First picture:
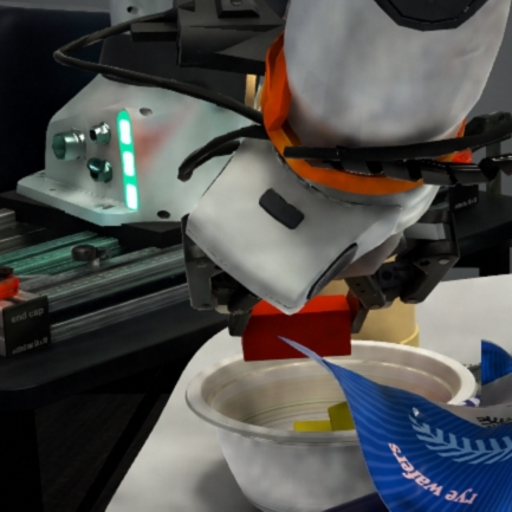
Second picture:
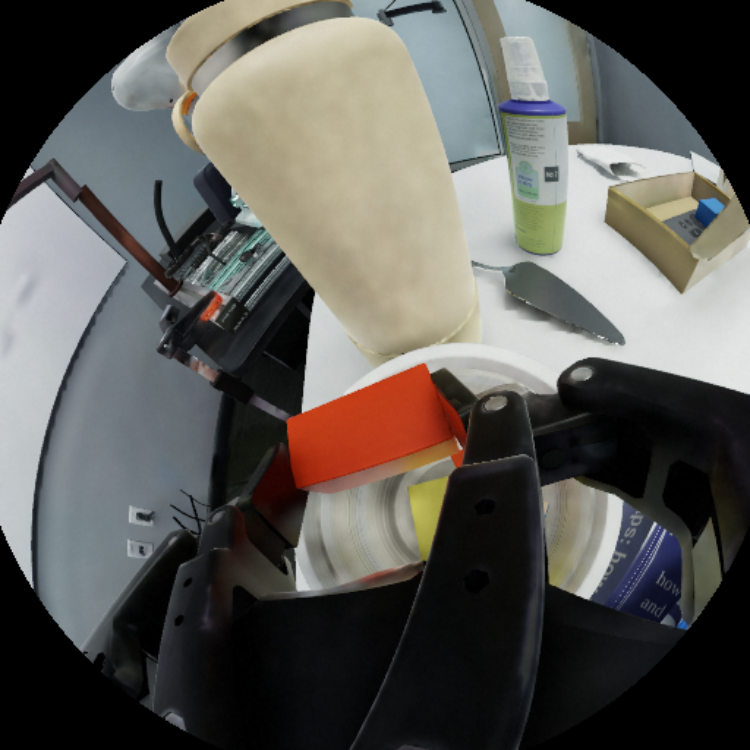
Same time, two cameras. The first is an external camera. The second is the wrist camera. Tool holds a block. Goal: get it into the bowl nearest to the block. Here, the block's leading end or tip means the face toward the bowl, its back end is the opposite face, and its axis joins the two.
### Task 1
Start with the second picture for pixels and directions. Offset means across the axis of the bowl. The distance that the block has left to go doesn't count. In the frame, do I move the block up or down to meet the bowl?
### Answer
down
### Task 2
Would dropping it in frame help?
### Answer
Yes
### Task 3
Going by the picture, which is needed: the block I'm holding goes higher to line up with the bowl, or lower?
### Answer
lower
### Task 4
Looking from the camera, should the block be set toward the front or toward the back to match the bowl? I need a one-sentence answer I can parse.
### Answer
It should be set toward the front.
